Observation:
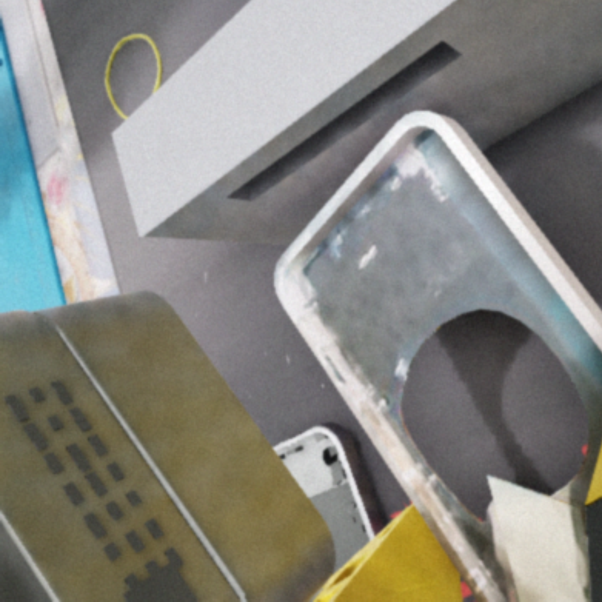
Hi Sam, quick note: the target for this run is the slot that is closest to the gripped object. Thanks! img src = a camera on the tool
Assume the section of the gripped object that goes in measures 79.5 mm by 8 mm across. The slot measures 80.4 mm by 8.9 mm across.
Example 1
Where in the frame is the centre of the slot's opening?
(332, 133)

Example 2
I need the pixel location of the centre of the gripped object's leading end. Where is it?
(343, 194)

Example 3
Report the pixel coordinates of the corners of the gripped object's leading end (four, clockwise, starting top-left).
(409, 107), (425, 112), (292, 263), (272, 265)

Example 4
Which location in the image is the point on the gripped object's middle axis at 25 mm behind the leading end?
(391, 262)

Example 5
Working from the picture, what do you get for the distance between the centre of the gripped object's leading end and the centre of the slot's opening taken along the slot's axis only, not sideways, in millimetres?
10.2 mm

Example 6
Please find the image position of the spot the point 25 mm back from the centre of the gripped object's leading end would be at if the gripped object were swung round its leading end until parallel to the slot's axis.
(370, 273)

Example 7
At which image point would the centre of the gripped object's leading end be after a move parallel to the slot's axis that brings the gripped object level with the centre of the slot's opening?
(333, 163)

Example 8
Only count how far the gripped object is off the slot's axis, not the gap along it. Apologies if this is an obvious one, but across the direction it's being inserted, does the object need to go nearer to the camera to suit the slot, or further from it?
nearer

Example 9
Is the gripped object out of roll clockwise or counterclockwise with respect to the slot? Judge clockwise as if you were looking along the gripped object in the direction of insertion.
Counterclockwise

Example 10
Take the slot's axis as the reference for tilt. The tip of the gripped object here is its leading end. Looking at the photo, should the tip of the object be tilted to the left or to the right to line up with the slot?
To the right.

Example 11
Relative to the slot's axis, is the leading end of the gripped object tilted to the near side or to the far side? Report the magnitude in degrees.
Far side, 4 degrees
